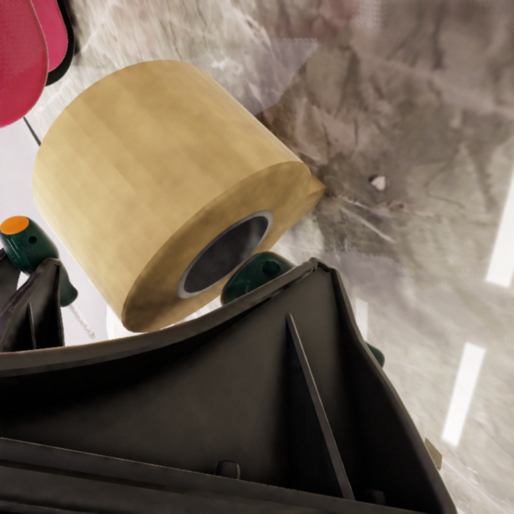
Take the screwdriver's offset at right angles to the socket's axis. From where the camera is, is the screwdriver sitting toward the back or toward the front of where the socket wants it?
back

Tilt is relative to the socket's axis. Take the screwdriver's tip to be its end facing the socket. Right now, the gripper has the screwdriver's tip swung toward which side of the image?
Left

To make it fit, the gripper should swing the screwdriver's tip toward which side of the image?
Right

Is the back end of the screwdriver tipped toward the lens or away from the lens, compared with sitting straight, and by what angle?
Away from the lens, 5°
